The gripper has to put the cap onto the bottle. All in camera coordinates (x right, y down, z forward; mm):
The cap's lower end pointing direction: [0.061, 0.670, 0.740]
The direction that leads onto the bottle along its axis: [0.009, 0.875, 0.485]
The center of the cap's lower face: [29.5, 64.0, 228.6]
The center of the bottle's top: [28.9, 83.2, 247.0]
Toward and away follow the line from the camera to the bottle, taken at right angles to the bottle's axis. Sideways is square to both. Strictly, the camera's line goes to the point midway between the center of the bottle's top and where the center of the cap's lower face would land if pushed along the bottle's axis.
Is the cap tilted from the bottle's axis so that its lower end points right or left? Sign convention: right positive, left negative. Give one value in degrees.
0

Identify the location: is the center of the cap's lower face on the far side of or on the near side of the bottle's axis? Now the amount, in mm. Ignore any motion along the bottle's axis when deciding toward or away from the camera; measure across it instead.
near side, 7 mm

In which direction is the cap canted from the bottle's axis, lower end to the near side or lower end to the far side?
far side

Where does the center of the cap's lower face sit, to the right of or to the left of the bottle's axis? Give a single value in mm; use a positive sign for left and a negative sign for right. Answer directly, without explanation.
-2
